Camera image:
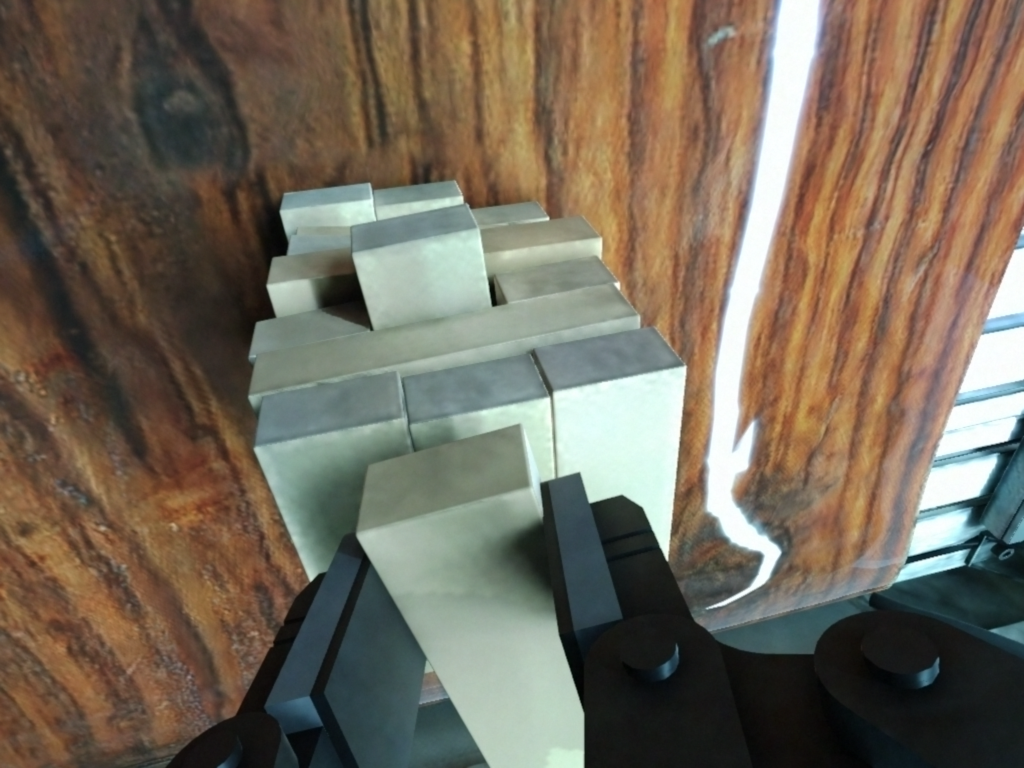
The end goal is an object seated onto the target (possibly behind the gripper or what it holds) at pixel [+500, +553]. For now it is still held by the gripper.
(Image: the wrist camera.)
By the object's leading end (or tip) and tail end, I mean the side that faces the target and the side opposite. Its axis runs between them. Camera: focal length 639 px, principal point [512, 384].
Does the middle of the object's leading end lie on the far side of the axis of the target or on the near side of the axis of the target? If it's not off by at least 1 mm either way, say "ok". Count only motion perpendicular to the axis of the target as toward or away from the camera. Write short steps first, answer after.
Leading end at [509, 598], target at [500, 553]
Gap along the axis ≈ 14.1 mm
Pushed straight on, it lands at [494, 539]
Its miss has a component of 15.5 px to the near side
Scale that way ≈ 3.28 px/mm
Offset = 15.5 / 3.28 = 4.7 mm
Final answer: near side
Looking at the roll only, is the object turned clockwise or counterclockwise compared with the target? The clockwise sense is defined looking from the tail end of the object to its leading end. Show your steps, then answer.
Across its leading end, its midline runs from [444, 614] to [574, 581]
Matched to the target, that would run from [441, 606] to [576, 589]
So it's rolled about 10° counterclockwise
Final answer: counterclockwise
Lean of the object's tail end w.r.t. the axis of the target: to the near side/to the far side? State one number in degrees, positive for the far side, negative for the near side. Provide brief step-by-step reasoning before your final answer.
If it were straight, the object would be seen about 54° from end-on
It's seen about 51° from end-on
Its tail end leans 54 - 51 = 3° to the near side, so its leading end points to the far side
Final answer: -3
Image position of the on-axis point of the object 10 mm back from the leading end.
[513, 646]
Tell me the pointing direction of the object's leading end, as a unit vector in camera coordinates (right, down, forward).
[-0.08, -0.53, 0.85]
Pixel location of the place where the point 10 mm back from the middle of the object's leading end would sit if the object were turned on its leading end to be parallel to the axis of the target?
[521, 647]
